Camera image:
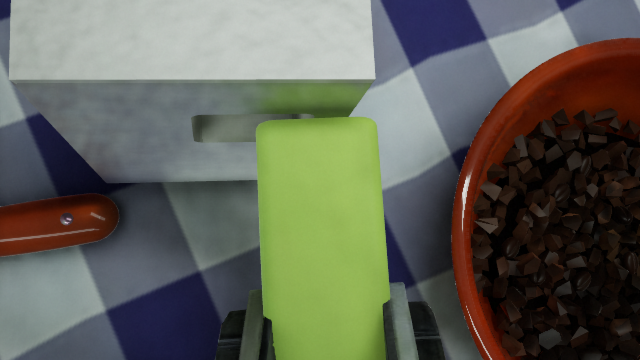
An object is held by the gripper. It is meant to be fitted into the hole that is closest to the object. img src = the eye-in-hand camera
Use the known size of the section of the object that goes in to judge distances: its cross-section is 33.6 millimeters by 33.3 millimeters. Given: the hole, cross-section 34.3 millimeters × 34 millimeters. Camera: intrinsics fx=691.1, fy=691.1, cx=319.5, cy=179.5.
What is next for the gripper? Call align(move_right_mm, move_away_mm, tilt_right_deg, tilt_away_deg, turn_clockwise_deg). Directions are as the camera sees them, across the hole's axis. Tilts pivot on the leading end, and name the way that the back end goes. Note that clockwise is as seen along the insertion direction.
align(-18.4, 3.1, 0, 1, 5)
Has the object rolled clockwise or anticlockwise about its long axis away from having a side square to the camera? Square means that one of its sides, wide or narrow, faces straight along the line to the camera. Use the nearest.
Clockwise
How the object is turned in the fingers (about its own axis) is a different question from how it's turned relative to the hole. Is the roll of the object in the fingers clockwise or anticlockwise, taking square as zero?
Clockwise
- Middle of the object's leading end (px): (313, 130)
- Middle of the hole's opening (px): (250, 129)
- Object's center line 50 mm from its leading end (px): (323, 303)
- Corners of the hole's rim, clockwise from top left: (190, 114), (316, 113), (301, 141), (194, 142)
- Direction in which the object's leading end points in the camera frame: [-0.06, -0.98, 0.18]
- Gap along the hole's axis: 1.9 mm
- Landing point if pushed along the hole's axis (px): (313, 124)
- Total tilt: 1°
